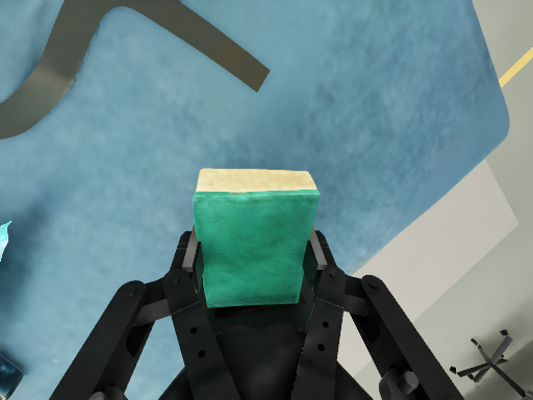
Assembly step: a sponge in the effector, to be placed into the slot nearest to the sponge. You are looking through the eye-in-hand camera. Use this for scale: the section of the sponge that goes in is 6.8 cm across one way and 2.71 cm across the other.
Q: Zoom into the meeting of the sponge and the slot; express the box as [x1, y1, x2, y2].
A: [130, 100, 410, 380]
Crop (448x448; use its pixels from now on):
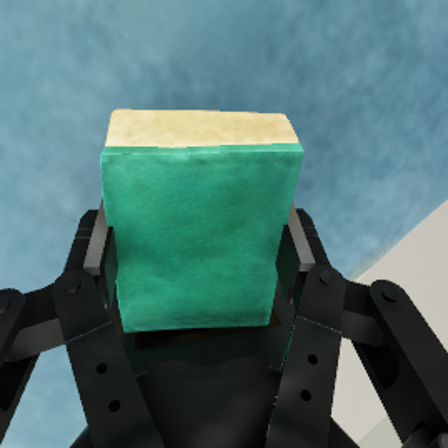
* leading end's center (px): [195, 305]
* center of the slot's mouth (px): [205, 314]
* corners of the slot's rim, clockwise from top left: [131, 304], [261, 286], [282, 325], [134, 350]
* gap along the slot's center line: 3 mm
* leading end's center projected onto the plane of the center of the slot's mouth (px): [195, 310]
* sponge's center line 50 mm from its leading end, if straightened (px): [197, 216]

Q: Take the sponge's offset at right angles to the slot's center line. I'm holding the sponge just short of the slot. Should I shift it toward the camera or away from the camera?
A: I should shift it toward the camera.

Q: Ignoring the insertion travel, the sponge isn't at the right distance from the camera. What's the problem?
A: It's too far from the camera.

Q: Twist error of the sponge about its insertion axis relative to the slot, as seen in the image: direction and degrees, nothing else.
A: clockwise 9°

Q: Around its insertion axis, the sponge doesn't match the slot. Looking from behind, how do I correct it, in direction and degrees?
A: Counter-clockwise by 9°

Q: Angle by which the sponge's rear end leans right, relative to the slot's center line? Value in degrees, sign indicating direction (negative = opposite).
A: 0

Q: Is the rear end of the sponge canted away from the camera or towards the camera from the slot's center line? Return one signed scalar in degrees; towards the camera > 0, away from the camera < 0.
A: 13

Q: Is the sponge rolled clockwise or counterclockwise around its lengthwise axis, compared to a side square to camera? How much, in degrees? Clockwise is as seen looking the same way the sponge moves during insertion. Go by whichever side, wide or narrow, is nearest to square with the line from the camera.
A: counterclockwise, 4°
